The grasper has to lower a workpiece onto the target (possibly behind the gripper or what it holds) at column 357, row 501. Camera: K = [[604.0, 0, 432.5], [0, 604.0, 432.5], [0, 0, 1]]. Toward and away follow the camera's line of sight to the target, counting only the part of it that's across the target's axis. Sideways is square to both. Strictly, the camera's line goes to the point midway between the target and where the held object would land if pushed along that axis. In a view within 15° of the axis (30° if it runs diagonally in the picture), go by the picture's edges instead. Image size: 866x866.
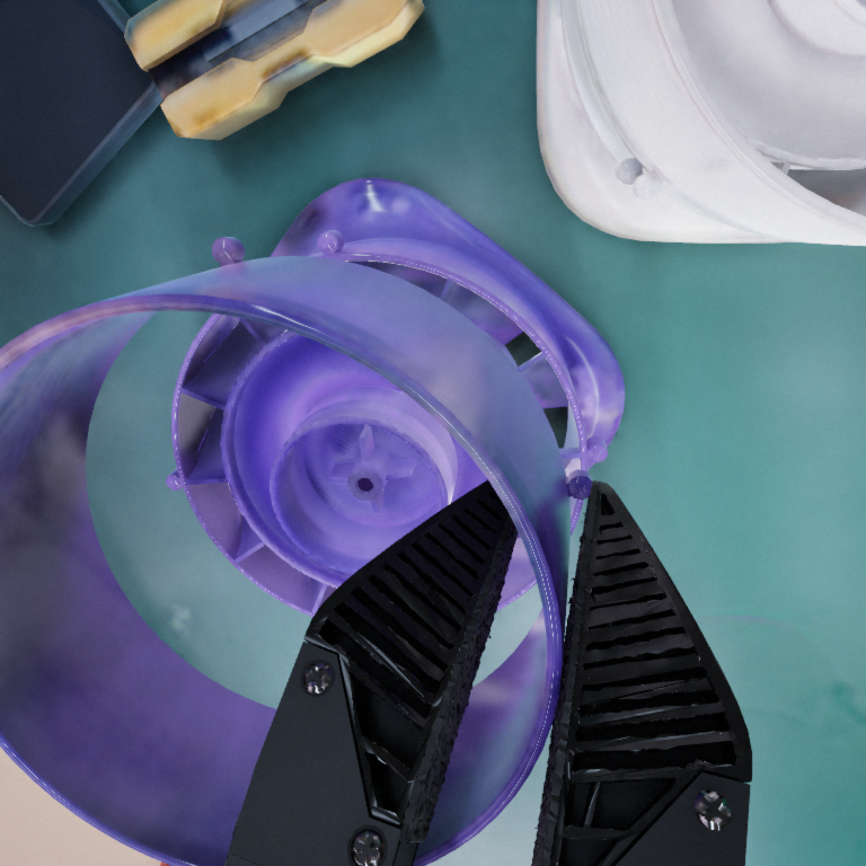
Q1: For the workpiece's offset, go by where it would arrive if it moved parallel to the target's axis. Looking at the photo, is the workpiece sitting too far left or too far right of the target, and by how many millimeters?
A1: Too far left, 8 mm
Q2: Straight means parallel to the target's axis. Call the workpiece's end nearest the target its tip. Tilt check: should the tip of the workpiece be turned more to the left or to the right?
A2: left
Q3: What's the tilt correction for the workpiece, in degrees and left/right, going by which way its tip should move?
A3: 4° left
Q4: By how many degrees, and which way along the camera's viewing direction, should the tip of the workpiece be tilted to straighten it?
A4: 6° toward the camera
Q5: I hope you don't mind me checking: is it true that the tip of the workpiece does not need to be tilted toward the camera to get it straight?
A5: No
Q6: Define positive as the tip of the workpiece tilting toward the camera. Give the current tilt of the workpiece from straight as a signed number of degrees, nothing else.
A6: -6
